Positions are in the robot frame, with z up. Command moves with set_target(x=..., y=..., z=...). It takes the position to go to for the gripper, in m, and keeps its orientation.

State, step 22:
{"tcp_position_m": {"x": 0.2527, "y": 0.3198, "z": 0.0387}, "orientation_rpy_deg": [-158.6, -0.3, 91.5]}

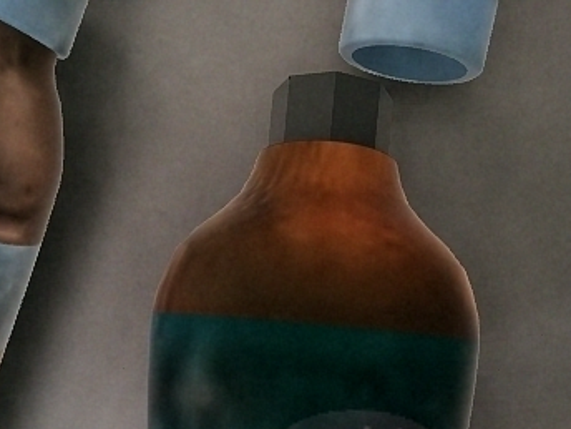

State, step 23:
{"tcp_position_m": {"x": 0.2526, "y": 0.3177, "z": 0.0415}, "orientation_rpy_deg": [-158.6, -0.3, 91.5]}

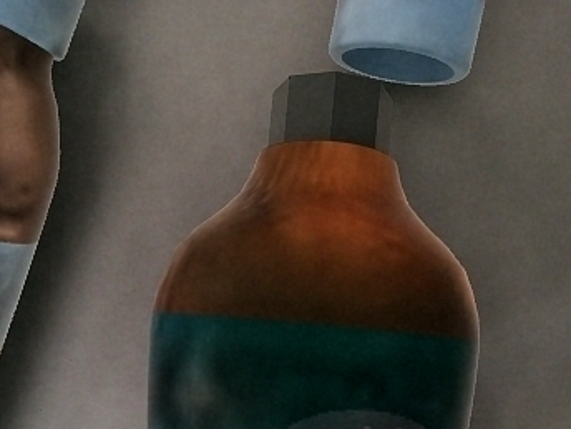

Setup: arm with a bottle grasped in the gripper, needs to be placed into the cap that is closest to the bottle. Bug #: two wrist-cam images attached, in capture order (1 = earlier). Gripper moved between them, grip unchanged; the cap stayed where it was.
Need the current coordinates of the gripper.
{"x": 0.2526, "y": 0.3177, "z": 0.0415}
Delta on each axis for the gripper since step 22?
{"x": -0.0001, "y": -0.0021, "z": 0.0028}
